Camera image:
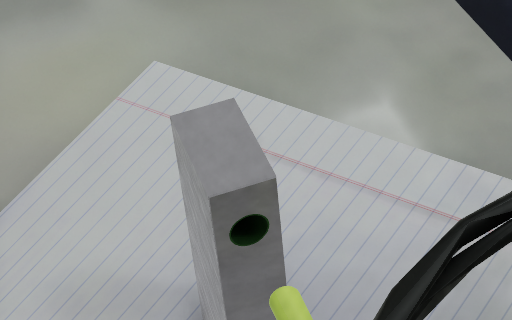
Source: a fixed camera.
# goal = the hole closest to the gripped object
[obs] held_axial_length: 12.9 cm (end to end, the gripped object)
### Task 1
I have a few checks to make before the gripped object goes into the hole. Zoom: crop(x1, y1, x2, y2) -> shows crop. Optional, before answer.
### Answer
crop(180, 140, 360, 320)
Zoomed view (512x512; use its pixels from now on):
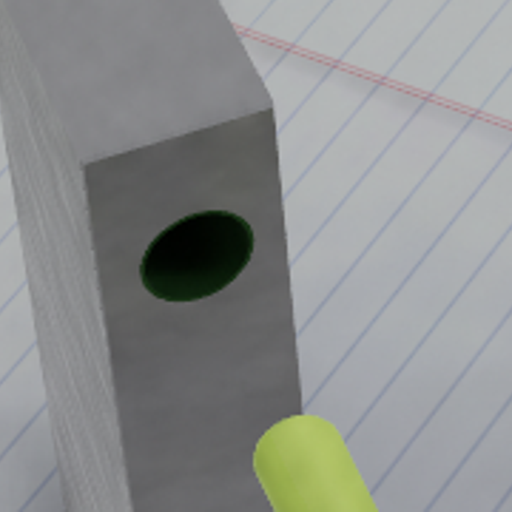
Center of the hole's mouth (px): (197, 256)
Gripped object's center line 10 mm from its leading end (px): (320, 499)
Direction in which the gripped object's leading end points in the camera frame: [-0.32, -0.62, 0.72]
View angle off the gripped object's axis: 50°
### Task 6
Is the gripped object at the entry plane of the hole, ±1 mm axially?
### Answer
No
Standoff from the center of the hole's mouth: 29.2 mm
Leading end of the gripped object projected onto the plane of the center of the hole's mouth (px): (209, 276)
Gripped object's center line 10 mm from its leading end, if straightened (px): (320, 499)
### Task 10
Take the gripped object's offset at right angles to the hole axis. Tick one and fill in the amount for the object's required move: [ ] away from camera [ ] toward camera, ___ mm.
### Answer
Toward camera, 4.2 mm
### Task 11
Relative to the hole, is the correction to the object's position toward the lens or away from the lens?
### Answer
Toward the lens
